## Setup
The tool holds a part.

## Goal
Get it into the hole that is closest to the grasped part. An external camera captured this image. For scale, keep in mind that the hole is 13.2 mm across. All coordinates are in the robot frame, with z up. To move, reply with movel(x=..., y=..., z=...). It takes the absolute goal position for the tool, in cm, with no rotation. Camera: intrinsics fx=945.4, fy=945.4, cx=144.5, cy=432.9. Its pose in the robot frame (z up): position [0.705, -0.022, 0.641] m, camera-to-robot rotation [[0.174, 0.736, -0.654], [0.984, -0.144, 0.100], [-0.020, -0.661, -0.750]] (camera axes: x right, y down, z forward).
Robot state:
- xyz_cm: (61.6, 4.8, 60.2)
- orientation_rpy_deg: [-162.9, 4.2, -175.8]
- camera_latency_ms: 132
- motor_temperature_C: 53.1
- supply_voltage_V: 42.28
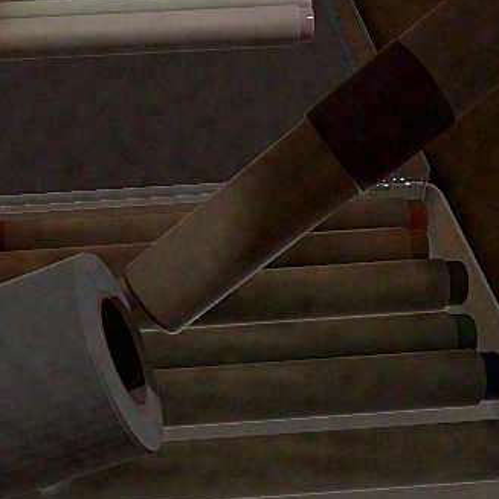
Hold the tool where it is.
movel(x=61.6, y=4.8, z=60.2)

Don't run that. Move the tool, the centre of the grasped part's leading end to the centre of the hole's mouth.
movel(x=62.0, y=4.5, z=59.9)
